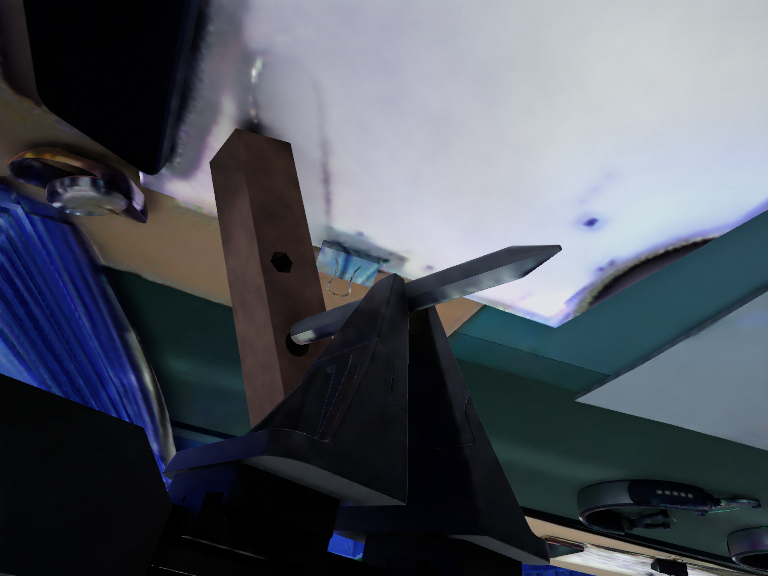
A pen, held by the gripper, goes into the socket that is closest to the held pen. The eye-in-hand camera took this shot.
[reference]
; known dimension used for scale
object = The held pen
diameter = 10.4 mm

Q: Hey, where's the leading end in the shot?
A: (298, 333)
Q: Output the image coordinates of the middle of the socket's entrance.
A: (297, 343)
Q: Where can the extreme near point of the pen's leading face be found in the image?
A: (289, 338)
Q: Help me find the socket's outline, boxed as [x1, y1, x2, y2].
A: [285, 330, 309, 357]
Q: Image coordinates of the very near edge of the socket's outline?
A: (287, 349)
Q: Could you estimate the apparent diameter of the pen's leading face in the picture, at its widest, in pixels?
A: 23
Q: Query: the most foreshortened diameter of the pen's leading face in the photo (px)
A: 19
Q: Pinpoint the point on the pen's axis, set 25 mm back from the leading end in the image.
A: (331, 322)
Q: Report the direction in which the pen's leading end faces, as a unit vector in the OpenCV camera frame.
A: [-0.63, 0.24, 0.74]
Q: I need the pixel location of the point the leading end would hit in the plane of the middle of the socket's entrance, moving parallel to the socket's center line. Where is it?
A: (298, 334)
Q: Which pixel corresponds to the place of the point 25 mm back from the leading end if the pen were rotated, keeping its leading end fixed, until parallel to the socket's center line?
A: (333, 314)
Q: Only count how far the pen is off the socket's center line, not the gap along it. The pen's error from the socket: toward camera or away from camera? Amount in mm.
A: Away from camera, 2.4 mm.
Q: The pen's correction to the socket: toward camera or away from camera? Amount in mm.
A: Toward camera, 2.4 mm.
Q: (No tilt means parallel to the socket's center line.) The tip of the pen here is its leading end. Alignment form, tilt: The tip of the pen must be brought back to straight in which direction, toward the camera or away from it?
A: The tip must be brought back 6° toward the camera.
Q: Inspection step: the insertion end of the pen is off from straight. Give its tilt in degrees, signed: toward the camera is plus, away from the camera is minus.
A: -6°
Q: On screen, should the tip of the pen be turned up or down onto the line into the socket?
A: down
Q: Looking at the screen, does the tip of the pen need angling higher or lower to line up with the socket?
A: Lower
